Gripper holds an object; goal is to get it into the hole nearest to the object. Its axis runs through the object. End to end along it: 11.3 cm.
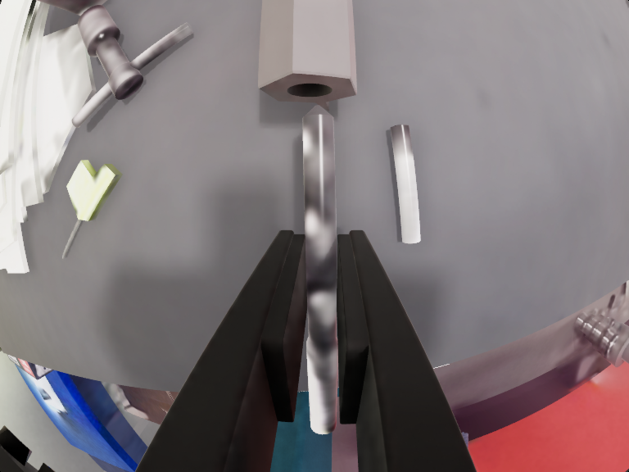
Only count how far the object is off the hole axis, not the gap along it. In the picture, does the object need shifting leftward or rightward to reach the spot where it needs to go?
It needs shifting leftward.
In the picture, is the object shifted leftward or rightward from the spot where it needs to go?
It's shifted rightward.
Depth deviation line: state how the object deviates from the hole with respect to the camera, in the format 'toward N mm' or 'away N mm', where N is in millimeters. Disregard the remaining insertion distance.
away 1.5 mm
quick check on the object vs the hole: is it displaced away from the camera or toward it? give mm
away from the camera, 1.5 mm
